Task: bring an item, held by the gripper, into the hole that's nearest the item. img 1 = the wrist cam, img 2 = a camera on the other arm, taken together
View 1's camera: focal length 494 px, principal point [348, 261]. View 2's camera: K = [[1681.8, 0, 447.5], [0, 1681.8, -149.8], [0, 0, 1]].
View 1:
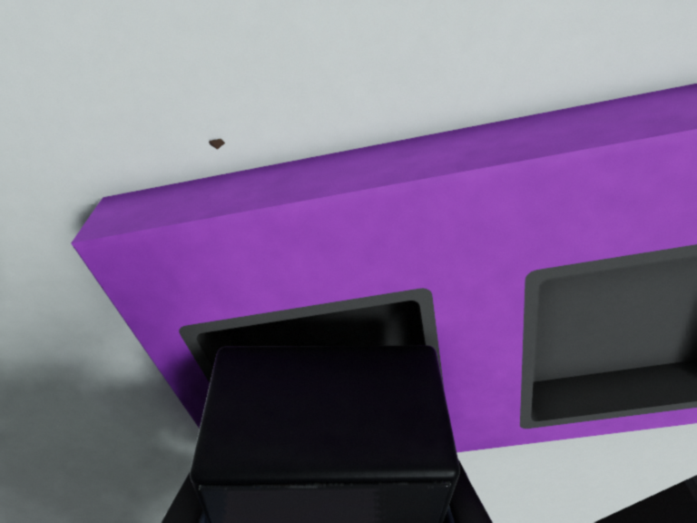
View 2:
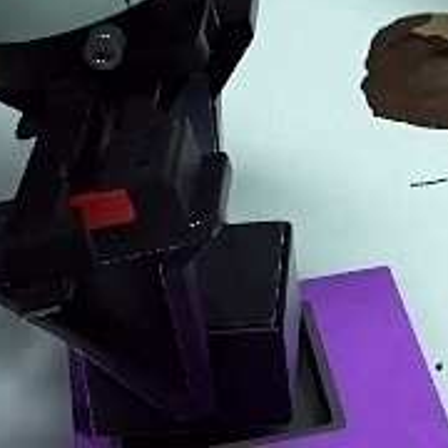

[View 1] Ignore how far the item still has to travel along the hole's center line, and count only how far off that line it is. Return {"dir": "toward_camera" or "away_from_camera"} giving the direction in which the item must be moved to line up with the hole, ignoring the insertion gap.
{"dir": "toward_camera"}
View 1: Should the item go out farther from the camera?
No
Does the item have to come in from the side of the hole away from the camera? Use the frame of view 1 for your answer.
Yes
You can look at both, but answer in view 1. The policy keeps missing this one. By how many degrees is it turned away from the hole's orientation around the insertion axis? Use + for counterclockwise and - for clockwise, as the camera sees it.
-12°
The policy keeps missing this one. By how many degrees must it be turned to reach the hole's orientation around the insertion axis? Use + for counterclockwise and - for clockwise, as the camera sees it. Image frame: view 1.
12°
